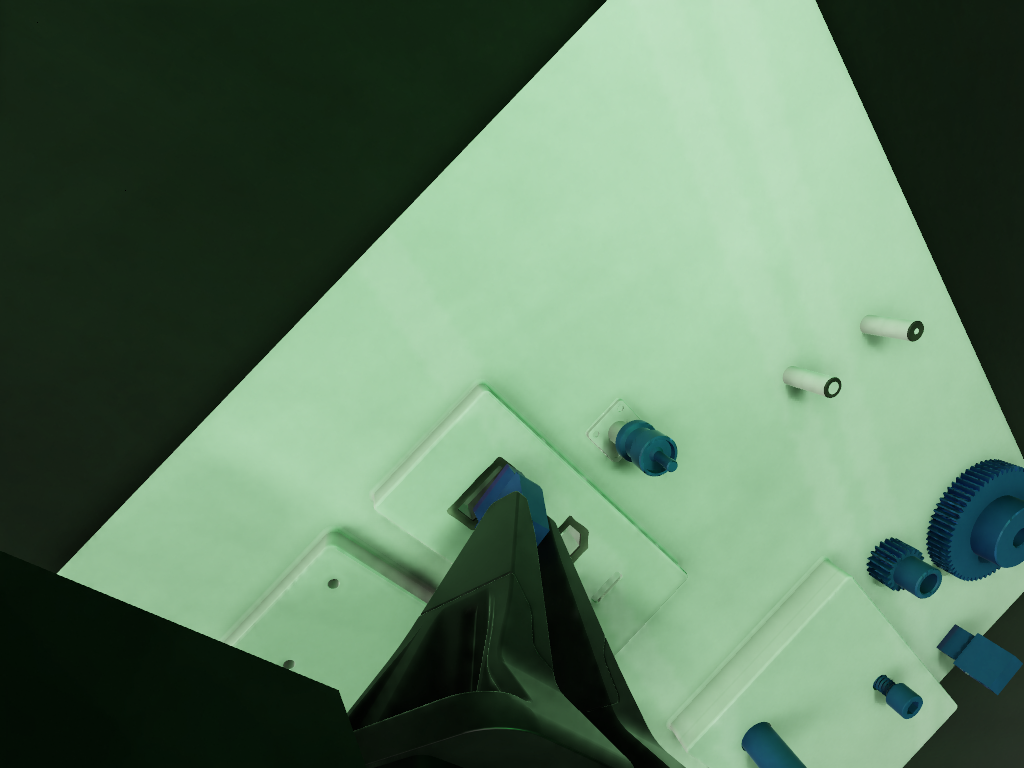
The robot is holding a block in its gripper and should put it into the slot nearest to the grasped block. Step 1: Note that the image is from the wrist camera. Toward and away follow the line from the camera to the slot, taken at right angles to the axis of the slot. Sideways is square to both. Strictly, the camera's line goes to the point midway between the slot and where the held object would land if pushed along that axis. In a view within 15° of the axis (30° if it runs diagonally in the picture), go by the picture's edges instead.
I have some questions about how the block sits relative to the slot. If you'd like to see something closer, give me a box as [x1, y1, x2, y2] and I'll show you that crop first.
[420, 420, 530, 530]
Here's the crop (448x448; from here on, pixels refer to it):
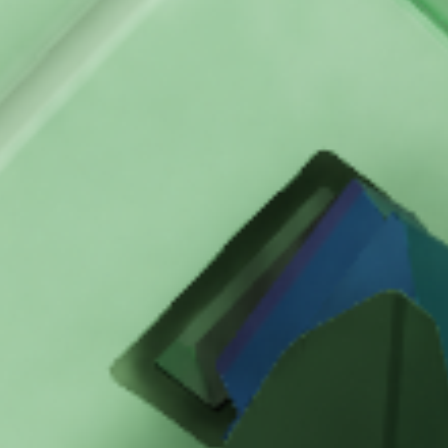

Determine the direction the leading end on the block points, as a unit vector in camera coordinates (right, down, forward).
[-0.33, -0.30, 0.90]

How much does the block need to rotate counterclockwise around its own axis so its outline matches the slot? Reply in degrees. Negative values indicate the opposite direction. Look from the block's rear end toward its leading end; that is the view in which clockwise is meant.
-8

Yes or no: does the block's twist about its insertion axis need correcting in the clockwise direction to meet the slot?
Yes

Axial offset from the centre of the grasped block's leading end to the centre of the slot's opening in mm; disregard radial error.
2 mm

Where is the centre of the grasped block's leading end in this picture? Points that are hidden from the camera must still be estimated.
(314, 288)

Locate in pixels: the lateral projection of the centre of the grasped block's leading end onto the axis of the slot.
(275, 311)

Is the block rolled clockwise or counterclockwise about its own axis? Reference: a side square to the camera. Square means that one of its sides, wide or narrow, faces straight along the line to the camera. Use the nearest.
counterclockwise

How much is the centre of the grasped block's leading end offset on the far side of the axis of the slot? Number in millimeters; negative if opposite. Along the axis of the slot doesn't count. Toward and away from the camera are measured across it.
0

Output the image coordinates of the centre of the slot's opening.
(269, 300)

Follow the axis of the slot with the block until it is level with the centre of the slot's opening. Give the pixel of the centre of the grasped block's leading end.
(308, 277)
